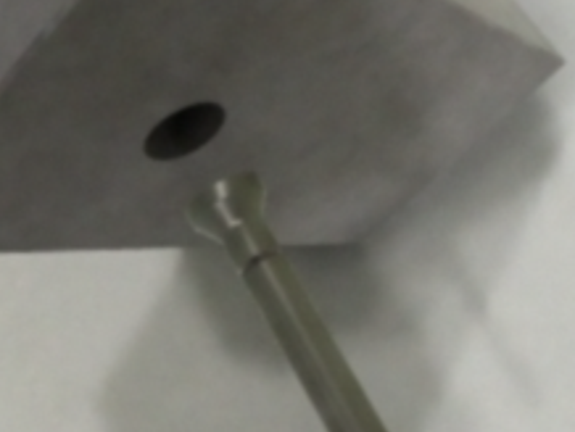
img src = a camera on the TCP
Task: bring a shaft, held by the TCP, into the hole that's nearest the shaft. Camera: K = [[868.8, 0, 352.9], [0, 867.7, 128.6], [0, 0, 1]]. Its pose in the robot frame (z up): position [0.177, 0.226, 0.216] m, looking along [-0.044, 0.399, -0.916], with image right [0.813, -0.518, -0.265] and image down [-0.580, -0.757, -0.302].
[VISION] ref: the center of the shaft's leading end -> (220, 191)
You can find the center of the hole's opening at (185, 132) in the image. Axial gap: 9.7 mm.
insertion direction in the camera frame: [-0.52, -0.76, 0.40]
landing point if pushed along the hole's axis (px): (185, 132)
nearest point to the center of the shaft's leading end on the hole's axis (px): (219, 191)
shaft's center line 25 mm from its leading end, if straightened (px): (321, 364)
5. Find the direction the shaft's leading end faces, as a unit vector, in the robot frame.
[0.04, 0.99, 0.12]
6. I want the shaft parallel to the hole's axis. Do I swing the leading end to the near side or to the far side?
far side
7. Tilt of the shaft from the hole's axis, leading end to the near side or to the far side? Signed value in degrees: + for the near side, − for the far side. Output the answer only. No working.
7.3
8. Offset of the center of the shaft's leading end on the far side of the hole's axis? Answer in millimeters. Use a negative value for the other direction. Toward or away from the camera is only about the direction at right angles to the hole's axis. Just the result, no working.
0.1
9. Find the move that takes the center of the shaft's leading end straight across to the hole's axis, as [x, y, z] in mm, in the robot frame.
[0.0, 0.0, 0.1]
